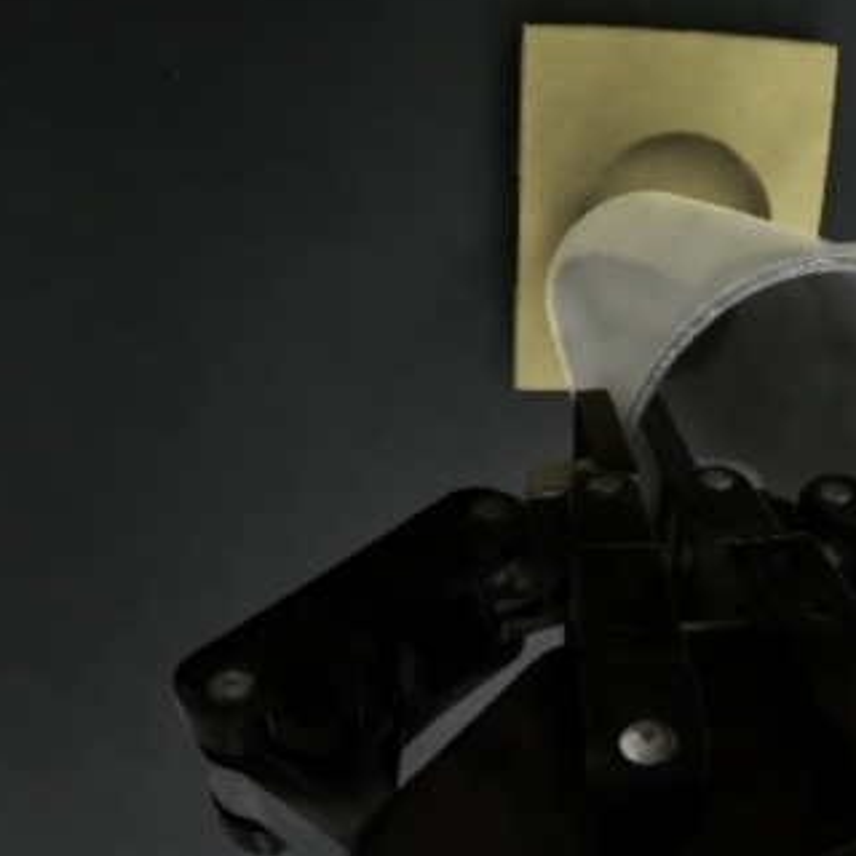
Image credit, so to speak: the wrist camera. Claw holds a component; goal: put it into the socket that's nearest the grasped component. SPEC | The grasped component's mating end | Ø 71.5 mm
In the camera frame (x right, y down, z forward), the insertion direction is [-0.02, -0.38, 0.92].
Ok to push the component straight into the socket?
Not yet. Tilt the component's rear end 5° left and 4° toward the bottom of the picture, pivoting on its leading end. Move the component 15 mm right and 15 mm toward the top of the picture. Then guide it straight in.
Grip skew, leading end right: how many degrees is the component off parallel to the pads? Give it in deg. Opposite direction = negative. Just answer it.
-4
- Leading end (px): (643, 289)
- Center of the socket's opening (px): (676, 231)
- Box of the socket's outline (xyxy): [576, 132, 771, 324]
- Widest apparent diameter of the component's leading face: 197 px
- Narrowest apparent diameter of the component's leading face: 182 px
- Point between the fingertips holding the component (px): (610, 437)
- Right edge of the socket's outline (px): (771, 233)
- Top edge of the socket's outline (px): (682, 131)
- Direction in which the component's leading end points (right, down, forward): [-0.11, -0.31, 0.95]
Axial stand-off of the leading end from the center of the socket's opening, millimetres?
Can't tell exactly at this size: about 4 to 35 mm. A closer look would settle it.
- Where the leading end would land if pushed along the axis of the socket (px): (634, 270)
